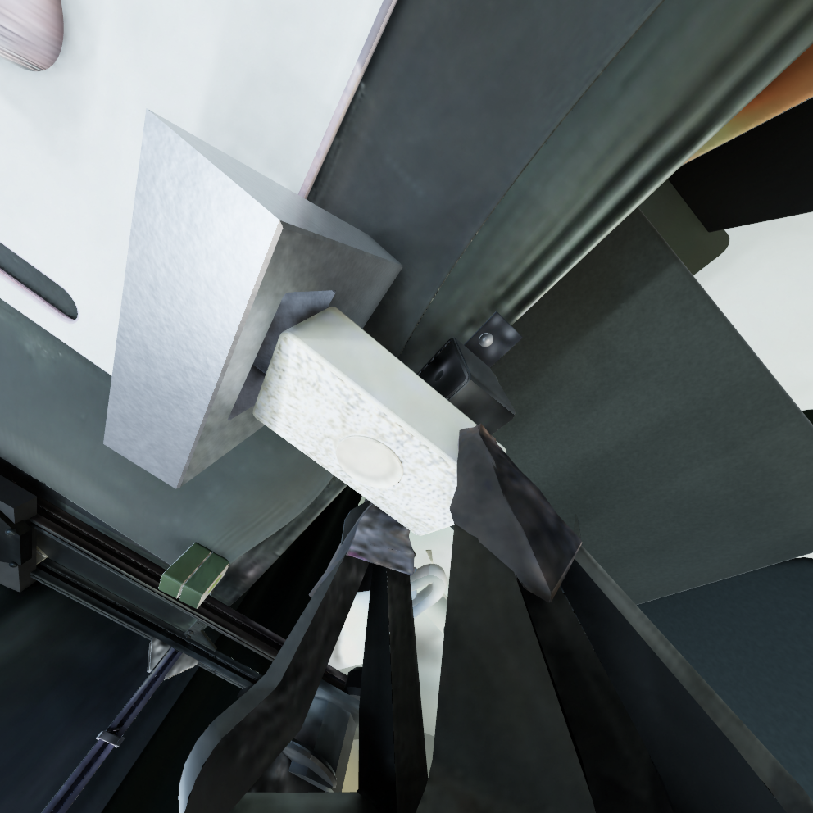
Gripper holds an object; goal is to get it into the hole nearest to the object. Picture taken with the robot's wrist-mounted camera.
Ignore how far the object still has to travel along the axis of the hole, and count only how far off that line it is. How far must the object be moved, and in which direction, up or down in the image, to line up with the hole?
1 mm up
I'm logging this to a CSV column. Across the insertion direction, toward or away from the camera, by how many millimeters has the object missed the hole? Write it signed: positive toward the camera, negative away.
-3
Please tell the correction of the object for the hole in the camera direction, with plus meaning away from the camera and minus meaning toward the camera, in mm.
-3 mm
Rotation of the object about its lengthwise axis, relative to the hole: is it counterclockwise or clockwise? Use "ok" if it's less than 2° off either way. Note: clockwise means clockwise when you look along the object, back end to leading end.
Counterclockwise
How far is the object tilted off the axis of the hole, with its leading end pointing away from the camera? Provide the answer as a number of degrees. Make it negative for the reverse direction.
-1
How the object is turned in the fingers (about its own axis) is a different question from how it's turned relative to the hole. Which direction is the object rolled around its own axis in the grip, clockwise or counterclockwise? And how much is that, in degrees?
Counterclockwise, 1°
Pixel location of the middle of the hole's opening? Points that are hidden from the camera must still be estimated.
(283, 353)
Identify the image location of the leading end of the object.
(289, 360)
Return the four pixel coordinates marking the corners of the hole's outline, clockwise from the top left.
(284, 292), (337, 290), (282, 388), (226, 421)
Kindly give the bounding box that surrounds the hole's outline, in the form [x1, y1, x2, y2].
[226, 290, 337, 421]
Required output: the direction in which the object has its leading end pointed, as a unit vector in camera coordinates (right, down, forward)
[-0.77, -0.61, -0.17]
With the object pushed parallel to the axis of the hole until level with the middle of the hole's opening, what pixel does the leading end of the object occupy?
(285, 357)
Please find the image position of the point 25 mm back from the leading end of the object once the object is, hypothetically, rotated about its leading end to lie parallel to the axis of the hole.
(359, 413)
